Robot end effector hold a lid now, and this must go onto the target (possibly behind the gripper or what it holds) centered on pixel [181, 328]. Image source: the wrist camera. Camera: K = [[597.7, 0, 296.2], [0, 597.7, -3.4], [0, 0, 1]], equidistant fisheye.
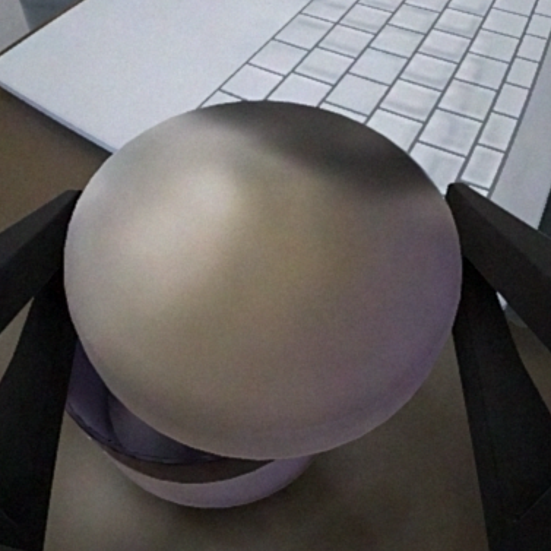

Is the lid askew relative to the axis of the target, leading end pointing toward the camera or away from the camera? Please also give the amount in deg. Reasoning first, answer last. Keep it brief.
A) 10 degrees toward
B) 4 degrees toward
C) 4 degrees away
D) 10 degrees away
If it were straight, the lid would be seen about 32° from end-on
It's seen about 28° from end-on
Its upper end leans 32 - 28 = 4° toward the camera, so its leading end points away from the camera
=> C
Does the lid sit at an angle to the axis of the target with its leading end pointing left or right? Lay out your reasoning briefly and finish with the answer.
Leading end at (262, 280)
10 mm back along its center line: (262, 254)
If it were straight, that would be at (257, 251)
The difference has a component of 3.7 px right
At about 5.66 px/mm, that's 3.7 / 5.66 = 0.7 mm
Its upper end leans asin(0.7 / 10) = 4° that way, so its leading end points left
=> Left
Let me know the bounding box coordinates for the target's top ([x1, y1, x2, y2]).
[44, 218, 328, 464]
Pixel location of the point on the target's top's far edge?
(157, 220)
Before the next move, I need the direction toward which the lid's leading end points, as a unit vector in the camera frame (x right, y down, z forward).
[-0.04, 0.82, 0.57]
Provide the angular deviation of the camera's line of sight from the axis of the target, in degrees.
30 degrees
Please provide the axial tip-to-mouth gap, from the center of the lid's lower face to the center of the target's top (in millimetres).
19.2 mm
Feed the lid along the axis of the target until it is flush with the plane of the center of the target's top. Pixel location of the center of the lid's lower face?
(270, 325)
